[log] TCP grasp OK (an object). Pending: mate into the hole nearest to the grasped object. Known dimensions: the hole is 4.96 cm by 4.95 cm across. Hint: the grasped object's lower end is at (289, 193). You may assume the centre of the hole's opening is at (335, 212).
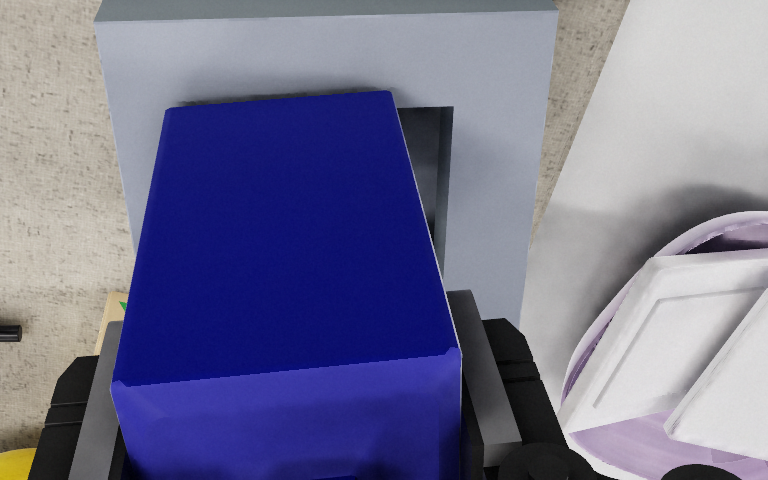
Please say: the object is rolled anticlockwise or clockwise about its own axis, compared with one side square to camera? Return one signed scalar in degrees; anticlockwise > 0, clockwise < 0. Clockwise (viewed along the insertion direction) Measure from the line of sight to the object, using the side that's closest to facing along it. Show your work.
Across its leading end, its midline runs from (182, 203) to (396, 184)
Square to the camera, that would run from (181, 198) to (396, 189)
So it's rolled about 3° anticlockwise
Answer: 3
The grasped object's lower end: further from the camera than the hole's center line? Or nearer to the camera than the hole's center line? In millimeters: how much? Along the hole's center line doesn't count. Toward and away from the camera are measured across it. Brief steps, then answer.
Leading end at (289, 193), hole at (335, 212)
Gap along the axis ≈ 4.1 mm
Pushed straight in, it lands at (289, 183)
Its miss has a component of 31.0 px nearer to the camera
Scale that way ≈ 3.97 px/mm
Offset = 31.0 / 3.97 = 7.8 mm
Answer: 7.8 mm nearer
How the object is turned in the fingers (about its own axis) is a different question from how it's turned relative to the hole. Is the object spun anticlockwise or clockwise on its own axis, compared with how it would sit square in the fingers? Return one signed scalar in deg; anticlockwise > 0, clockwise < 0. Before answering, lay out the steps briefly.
Across its leading end, its midline runs from (182, 203) to (396, 184)
Square in the fingers, that would run from (181, 202) to (396, 185)
So it's rolled about 1° anticlockwise
Answer: 1
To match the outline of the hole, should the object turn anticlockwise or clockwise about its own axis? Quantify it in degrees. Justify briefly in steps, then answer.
Across its leading end, its midline runs from (182, 203) to (396, 184)
Matched to the hole, that would run from (181, 198) to (396, 189)
So it's rolled about 3° anticlockwise
Answer: 3° clockwise
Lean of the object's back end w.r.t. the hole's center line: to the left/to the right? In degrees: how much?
1° right
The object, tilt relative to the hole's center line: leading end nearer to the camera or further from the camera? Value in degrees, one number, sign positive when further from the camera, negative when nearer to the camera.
0
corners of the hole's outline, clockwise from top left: (208, 112), (454, 104), (443, 296), (229, 307)
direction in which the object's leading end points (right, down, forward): [-0.11, -0.56, 0.82]
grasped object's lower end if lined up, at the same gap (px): (336, 222)
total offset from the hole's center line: 12.2 mm
